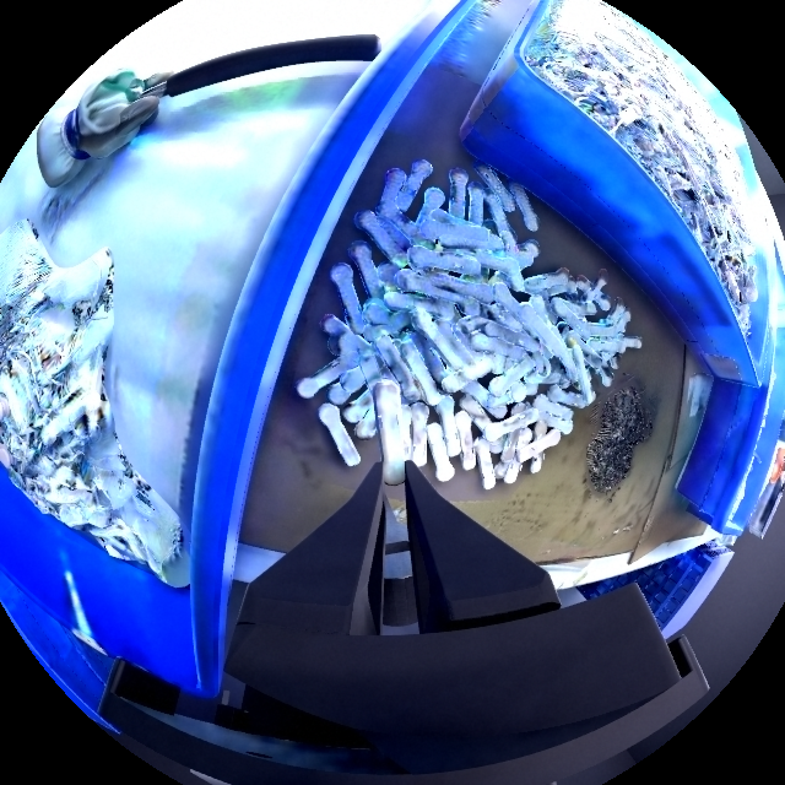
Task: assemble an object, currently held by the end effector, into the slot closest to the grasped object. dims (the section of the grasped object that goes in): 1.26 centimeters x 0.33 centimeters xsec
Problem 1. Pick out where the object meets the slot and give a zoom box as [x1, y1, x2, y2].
[250, 360, 520, 630]
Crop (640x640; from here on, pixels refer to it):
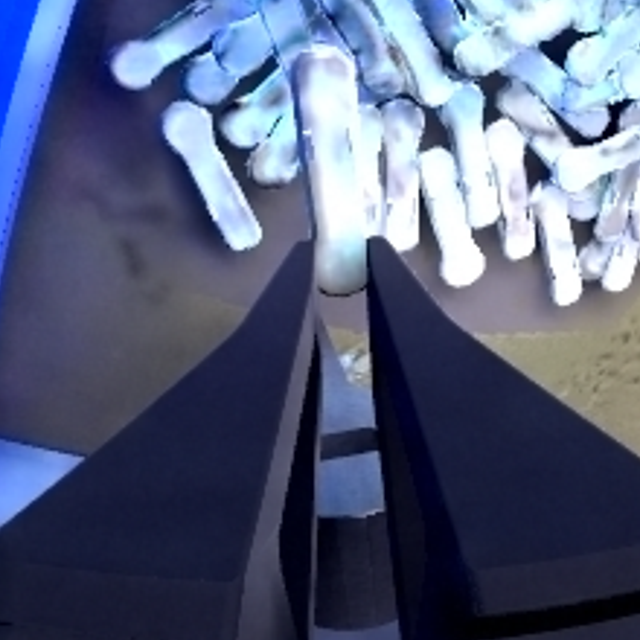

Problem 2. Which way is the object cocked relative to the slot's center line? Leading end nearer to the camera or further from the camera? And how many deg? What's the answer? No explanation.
Nearer, 0.8°

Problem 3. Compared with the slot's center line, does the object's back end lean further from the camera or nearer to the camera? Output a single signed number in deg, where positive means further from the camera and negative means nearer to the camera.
0.8

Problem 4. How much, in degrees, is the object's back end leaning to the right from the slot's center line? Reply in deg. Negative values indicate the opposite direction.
-0.4

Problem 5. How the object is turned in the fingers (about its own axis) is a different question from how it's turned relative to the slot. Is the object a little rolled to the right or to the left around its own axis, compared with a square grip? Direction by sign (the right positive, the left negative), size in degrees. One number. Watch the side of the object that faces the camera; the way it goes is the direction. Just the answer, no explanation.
7.7

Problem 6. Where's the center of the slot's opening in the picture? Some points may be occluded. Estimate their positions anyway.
x=337, y=445

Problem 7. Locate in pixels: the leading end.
x=345, y=295

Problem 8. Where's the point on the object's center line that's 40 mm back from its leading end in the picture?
x=319, y=55

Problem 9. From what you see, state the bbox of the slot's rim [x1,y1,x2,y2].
[291, 426, 383, 464]

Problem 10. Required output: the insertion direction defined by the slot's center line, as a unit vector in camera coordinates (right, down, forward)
[0.09, 0.97, 0.21]

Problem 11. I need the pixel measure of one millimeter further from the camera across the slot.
3.4

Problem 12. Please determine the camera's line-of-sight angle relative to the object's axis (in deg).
61.3°

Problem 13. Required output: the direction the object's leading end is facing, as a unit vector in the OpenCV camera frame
[0.10, 0.98, 0.20]

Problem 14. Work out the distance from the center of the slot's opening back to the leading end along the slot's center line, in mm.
32.1 mm

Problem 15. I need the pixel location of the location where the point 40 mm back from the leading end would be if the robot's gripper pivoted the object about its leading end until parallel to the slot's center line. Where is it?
x=321, y=55

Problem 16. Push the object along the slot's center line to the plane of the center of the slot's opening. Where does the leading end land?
x=359, y=441

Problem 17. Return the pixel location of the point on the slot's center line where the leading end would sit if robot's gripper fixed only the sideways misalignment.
x=320, y=299
